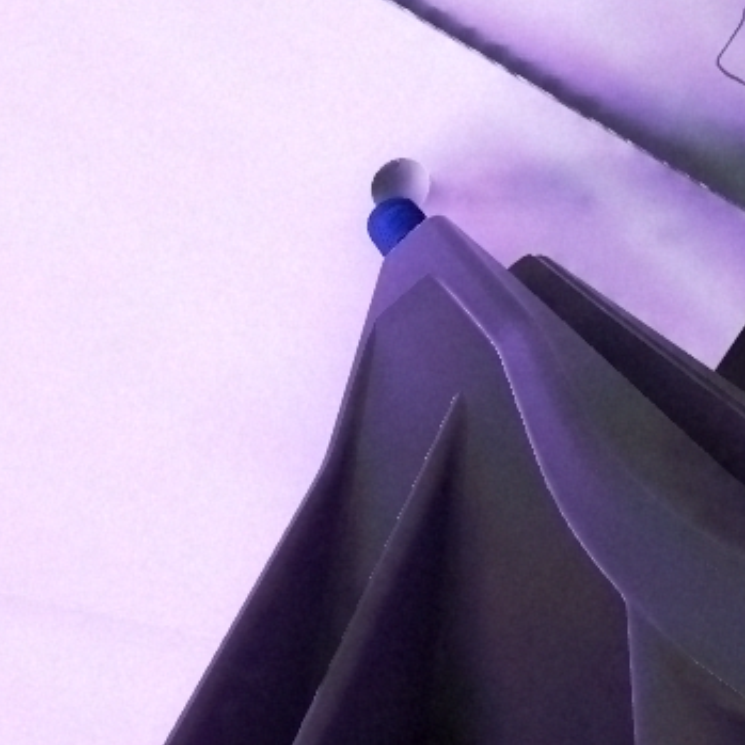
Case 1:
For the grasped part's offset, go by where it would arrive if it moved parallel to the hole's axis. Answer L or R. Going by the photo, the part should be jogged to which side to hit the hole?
R

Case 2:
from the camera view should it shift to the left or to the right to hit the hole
to the right
